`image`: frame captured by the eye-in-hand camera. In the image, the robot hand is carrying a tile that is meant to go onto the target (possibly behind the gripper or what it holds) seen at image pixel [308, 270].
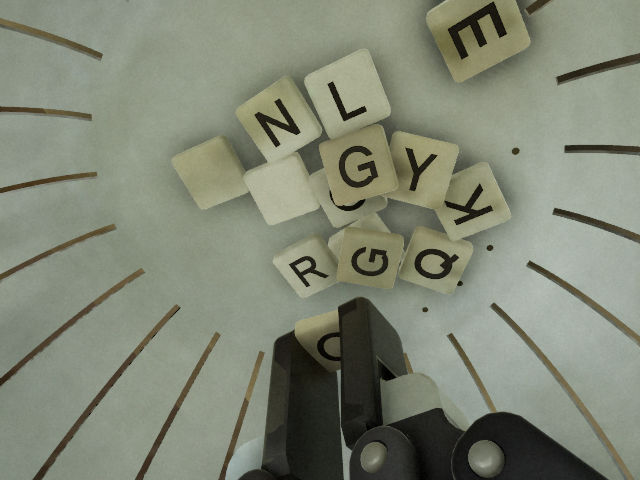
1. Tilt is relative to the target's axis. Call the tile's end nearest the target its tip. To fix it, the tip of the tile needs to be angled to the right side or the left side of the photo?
It needs to be angled to the right side.
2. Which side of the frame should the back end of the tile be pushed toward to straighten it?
Left
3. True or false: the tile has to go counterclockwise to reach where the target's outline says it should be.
True.
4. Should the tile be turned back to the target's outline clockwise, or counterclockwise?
counterclockwise
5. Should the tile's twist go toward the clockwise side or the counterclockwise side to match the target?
counterclockwise
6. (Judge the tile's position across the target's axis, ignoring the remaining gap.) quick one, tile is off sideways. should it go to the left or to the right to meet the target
to the left
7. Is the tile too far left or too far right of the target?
right
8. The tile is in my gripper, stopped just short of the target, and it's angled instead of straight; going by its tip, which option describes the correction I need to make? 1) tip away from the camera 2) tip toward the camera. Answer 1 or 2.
1
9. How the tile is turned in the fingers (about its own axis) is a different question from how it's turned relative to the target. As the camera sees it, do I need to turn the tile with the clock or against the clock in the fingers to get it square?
against
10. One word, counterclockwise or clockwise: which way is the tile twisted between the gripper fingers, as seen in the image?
clockwise
